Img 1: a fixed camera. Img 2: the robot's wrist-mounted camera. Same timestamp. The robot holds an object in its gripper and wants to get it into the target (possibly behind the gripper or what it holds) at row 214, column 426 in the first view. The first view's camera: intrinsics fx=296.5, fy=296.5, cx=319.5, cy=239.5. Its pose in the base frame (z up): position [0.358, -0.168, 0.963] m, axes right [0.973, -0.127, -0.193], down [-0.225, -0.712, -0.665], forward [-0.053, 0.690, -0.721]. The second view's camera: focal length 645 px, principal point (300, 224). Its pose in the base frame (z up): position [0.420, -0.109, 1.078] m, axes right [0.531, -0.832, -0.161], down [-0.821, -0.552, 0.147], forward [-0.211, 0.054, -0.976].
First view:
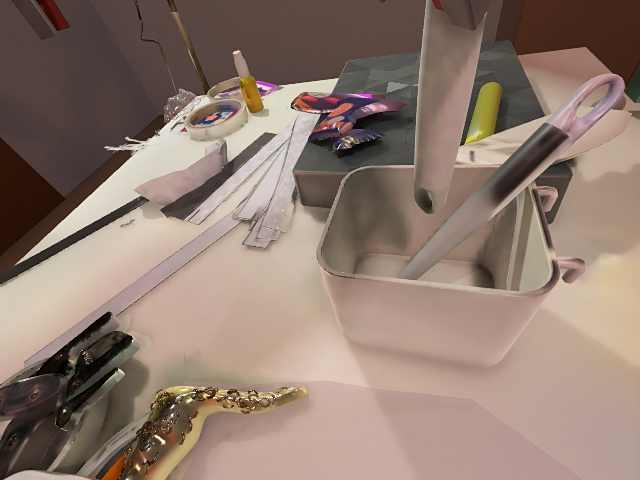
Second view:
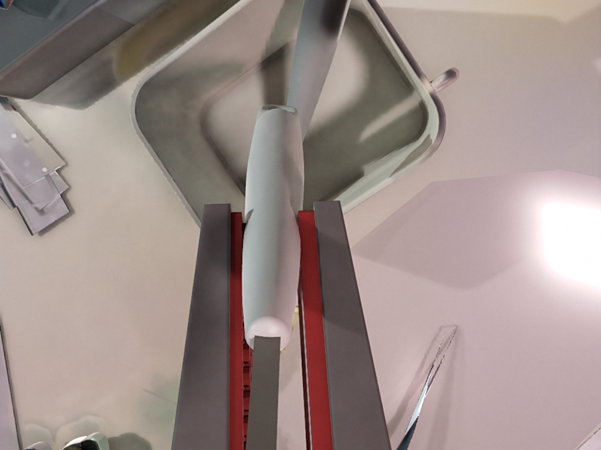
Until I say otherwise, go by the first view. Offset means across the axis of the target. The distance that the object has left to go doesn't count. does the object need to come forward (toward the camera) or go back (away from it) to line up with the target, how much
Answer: forward, 1.1 mm
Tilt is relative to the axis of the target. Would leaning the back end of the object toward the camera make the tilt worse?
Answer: Yes
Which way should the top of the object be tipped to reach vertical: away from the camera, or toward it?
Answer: away
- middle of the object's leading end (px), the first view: (428, 208)
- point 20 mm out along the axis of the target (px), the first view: (429, 179)
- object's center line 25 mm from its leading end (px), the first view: (432, 174)
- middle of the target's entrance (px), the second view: (281, 117)
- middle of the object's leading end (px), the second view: (278, 113)
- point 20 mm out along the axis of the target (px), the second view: (268, 115)
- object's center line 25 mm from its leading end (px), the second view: (277, 132)
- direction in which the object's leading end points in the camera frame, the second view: [-0.02, -0.38, 0.93]
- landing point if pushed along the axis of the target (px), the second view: (280, 113)
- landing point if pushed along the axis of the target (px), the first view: (427, 213)
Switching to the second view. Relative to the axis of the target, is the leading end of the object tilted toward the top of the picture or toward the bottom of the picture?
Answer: up
